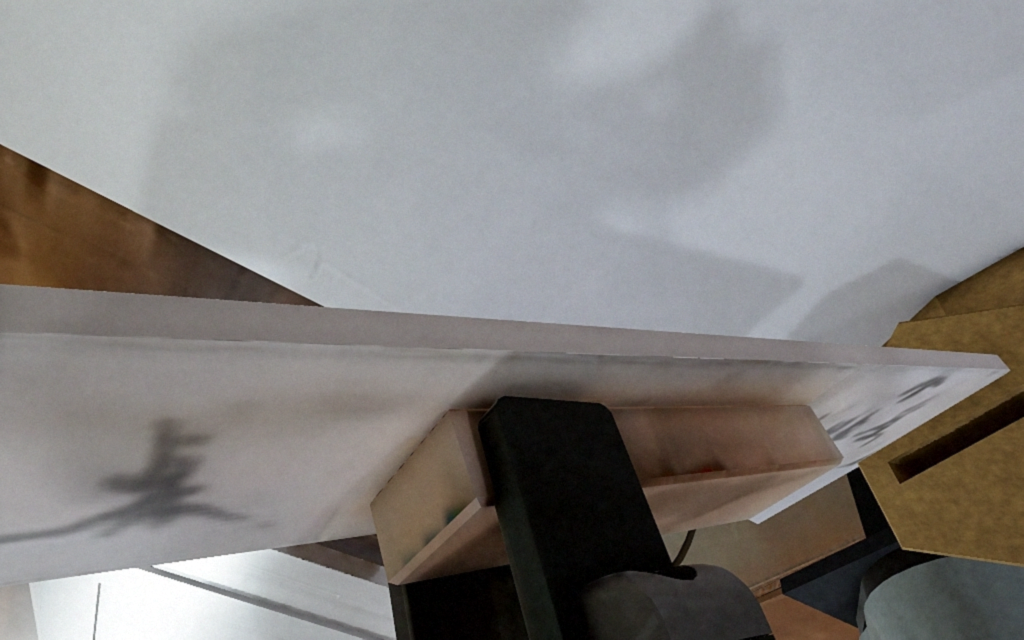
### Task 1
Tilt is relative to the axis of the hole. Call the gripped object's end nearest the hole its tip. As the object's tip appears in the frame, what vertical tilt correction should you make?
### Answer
Tip tilted down

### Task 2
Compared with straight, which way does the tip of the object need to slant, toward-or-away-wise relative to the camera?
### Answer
Toward the camera

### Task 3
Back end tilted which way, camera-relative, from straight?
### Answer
Toward the camera.

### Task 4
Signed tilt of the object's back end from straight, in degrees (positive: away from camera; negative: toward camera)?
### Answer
-10.1°

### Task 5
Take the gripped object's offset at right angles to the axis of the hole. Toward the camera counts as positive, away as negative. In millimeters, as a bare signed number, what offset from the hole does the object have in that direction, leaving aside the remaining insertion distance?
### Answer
2.0

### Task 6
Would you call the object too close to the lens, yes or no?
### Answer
Yes

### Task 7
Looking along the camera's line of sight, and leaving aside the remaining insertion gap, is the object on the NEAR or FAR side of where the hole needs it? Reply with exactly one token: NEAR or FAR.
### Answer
NEAR
